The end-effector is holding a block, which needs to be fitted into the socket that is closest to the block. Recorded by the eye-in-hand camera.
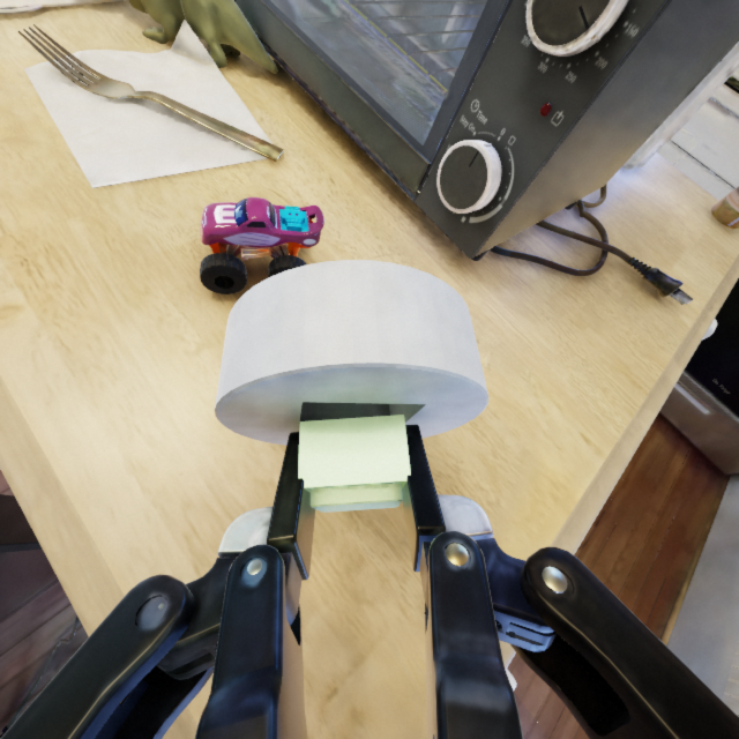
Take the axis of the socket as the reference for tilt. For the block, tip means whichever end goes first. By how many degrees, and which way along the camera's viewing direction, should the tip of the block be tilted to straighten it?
2° toward the camera

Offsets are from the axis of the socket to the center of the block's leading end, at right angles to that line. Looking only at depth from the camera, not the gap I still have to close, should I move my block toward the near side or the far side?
Toward the near side.

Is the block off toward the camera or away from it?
away
